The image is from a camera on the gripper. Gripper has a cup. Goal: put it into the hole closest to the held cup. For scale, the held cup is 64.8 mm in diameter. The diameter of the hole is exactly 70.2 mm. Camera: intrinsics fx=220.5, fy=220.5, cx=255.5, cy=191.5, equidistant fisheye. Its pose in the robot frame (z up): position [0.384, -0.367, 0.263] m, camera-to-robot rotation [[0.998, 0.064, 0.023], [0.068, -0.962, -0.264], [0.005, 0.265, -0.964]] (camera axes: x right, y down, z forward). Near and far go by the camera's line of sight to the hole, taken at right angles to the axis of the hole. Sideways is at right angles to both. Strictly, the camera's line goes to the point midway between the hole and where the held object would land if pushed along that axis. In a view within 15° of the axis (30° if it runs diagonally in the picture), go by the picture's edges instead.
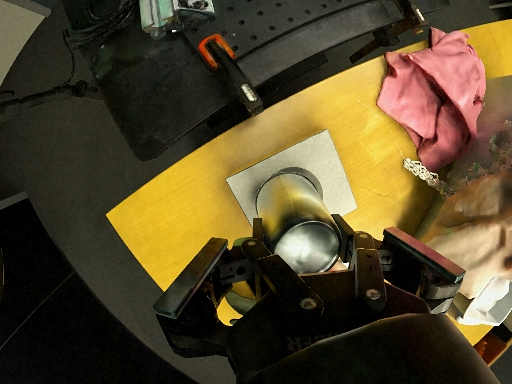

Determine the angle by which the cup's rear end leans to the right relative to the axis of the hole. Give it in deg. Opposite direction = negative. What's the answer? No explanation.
-1
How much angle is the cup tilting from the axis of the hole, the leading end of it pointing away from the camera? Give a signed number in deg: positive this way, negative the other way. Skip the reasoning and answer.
-1
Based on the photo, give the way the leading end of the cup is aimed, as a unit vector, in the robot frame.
[0.00, 0.03, -1.00]
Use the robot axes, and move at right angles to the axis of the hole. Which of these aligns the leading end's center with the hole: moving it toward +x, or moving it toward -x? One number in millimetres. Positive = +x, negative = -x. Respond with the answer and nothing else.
9
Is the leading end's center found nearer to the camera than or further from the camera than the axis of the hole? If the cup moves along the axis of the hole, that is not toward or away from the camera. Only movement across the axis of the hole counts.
Nearer
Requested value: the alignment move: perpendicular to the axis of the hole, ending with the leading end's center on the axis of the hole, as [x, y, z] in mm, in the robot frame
[9.3, -1.3, 0.0]
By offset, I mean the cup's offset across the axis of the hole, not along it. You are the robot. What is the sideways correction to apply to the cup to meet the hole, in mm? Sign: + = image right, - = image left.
+7 mm
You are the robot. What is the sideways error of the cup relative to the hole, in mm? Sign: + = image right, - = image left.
-7 mm
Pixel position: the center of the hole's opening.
(292, 198)
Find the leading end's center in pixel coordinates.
(287, 203)
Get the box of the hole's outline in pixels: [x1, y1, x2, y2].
[261, 167, 322, 227]
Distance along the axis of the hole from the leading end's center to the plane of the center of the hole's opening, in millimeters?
Unclear at this size: probably 2 to 28 mm. A closer look would settle it.
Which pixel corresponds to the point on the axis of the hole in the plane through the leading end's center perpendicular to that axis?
(296, 205)
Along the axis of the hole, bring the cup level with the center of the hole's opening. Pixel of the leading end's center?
(284, 196)
